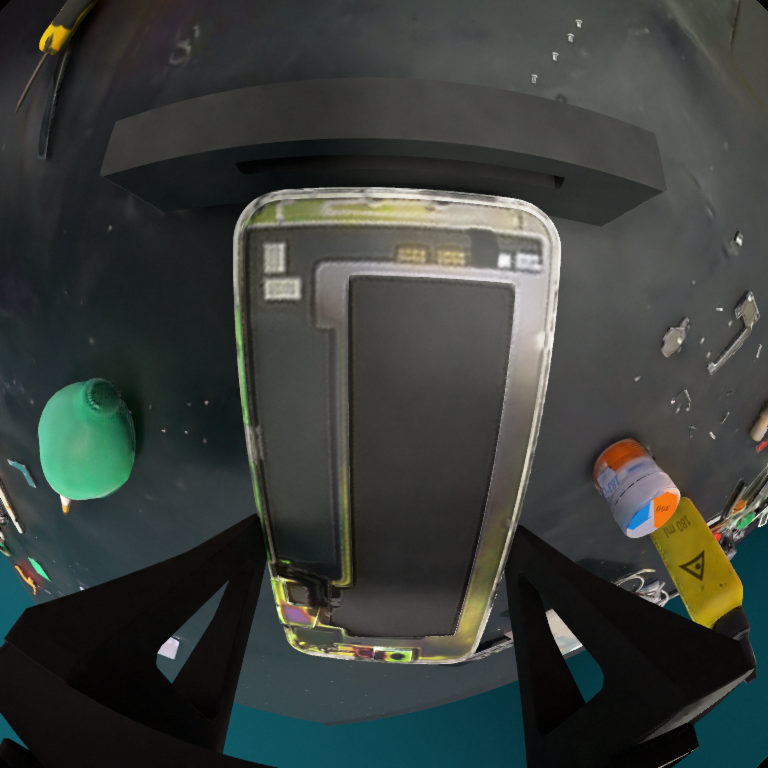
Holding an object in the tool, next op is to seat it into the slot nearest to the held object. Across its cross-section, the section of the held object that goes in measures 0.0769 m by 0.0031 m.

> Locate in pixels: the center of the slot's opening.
[401, 163]
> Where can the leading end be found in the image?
[401, 186]
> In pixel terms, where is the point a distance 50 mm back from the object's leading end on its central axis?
[390, 402]
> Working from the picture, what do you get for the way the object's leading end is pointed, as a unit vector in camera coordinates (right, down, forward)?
[0.04, -0.95, -0.30]
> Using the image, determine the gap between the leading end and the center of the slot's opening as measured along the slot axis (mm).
7.9 mm
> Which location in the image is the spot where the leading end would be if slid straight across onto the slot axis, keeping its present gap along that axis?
[400, 192]
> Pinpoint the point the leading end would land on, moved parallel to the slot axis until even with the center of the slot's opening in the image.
[402, 157]
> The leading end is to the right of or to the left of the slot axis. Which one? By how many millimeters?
right, 0.1 mm
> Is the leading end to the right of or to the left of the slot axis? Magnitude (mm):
right, 0.1 mm
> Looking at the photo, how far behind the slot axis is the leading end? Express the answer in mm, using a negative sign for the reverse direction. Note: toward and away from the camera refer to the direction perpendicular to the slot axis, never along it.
-3.0
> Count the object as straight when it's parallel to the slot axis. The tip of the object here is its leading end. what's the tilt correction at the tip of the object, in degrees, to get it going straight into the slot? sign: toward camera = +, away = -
-13°
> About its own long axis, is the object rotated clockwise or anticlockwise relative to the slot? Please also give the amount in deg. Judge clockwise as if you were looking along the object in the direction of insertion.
anticlockwise, 1°
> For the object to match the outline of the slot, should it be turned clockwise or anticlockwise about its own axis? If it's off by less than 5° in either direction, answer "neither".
neither
